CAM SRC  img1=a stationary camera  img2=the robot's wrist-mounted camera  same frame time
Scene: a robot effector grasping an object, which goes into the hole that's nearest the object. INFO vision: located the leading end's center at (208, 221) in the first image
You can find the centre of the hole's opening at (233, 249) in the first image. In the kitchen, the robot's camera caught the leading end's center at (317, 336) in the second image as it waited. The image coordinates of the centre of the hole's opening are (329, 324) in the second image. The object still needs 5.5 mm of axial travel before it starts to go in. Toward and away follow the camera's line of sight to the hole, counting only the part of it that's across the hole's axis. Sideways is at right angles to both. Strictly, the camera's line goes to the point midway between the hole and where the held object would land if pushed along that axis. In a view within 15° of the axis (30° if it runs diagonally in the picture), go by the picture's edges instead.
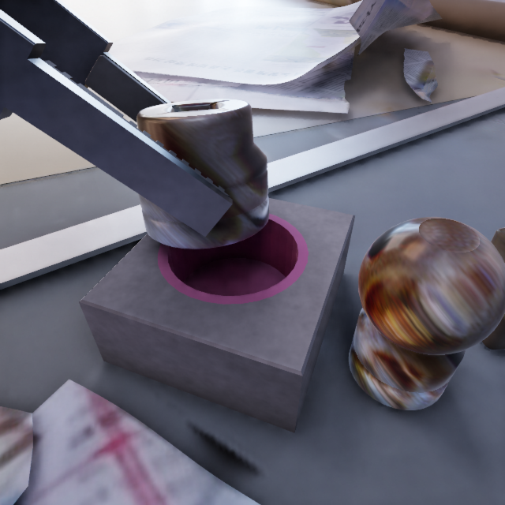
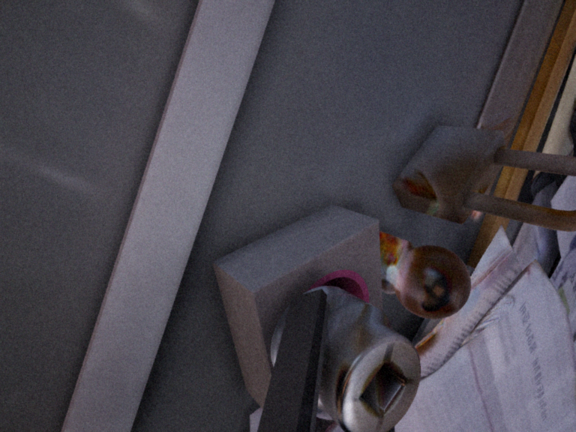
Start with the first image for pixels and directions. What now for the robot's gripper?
Swing the object's tail end 2° to the right and 11° toward the viewer, pivoting on its leading end. Shift the object 0.79 cm to the right and 0.98 cm toward the viewer. Then guide it straight in.
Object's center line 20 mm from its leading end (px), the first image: (201, 165)
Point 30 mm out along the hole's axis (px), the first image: (229, 169)
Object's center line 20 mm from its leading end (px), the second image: (348, 361)
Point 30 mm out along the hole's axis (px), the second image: (385, 363)
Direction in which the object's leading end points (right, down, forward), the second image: [-0.48, -0.16, 0.86]
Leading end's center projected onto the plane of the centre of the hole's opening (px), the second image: (308, 329)
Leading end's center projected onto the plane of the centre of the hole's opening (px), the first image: (209, 233)
